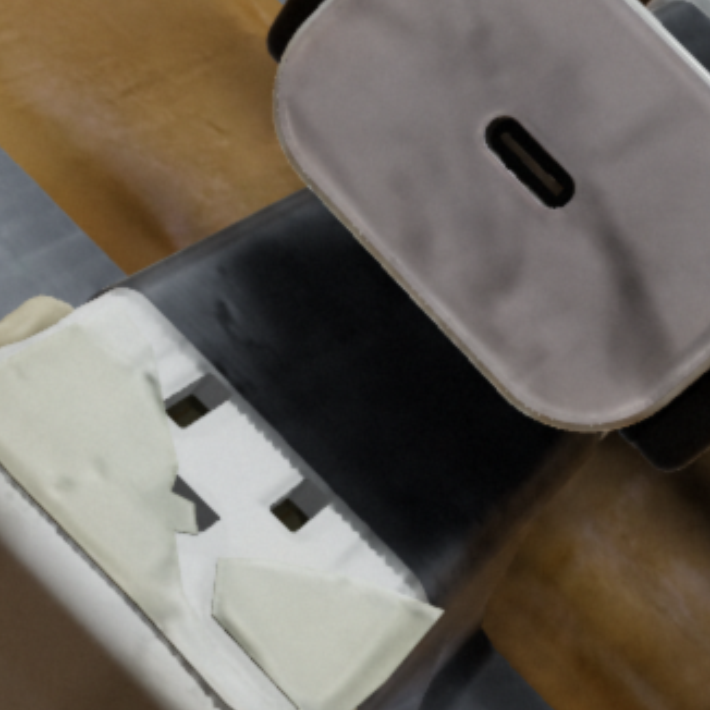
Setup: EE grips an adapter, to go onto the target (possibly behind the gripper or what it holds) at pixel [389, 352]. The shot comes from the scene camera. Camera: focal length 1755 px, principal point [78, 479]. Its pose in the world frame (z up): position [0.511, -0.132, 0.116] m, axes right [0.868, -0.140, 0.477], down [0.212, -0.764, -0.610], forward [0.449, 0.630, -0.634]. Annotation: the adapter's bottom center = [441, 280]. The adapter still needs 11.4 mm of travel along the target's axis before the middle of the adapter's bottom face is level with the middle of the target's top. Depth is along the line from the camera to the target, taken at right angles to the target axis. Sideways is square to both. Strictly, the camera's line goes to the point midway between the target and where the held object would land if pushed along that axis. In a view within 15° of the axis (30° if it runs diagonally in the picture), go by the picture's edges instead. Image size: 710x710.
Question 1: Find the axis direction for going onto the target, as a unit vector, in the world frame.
[0.00, 0.00, -1.00]

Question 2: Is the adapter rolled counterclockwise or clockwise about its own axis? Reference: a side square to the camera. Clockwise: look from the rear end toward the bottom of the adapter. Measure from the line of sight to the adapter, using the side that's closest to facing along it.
Clockwise

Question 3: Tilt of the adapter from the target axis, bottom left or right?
Left

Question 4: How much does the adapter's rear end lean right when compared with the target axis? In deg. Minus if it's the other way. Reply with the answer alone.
5

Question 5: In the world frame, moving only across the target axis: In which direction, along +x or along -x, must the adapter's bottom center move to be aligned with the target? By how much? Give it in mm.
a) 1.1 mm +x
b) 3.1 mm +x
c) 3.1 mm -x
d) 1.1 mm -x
b

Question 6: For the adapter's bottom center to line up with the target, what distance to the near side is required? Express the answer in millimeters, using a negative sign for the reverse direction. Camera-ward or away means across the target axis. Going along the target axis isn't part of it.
-3.8

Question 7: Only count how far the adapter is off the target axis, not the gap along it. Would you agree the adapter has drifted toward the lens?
Yes

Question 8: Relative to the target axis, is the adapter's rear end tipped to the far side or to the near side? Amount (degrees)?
19 degrees to the far side

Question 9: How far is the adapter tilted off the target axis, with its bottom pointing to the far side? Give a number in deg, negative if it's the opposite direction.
-19

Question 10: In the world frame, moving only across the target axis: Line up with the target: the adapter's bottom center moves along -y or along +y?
+y

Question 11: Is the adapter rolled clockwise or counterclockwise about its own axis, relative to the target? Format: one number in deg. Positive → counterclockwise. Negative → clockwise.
-1

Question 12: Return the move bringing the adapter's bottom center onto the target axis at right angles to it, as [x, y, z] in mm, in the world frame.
[3.1, 2.3, 0.0]

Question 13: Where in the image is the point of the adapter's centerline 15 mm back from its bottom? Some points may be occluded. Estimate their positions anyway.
[566, 163]

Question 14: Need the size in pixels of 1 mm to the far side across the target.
5.1

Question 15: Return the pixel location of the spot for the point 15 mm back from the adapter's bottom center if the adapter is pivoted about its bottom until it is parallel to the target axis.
[546, 163]

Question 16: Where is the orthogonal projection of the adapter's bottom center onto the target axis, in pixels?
[461, 272]

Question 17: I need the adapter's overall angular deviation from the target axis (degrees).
20
